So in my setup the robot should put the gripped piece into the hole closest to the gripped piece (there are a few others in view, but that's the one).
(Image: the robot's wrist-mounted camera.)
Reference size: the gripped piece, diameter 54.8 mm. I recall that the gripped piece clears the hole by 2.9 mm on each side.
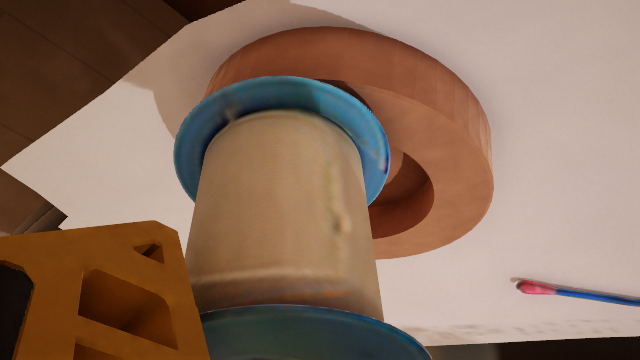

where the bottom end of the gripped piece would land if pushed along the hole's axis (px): (290, 136)
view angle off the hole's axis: 57.2°
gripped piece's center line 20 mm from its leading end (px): (282, 226)
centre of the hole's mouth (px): (333, 192)
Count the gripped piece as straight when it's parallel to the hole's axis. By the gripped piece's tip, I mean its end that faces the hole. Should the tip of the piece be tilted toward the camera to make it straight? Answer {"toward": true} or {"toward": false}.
{"toward": true}
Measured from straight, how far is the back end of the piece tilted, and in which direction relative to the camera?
12.2°, toward the camera
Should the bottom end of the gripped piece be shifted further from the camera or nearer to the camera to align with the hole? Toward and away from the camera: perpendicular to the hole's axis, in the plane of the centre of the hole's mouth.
further
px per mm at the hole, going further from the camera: 1.8
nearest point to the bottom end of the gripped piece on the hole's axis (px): (329, 220)
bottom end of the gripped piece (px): (283, 166)
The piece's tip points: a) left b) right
a
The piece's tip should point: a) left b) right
b
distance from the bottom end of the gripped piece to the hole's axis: 28 mm
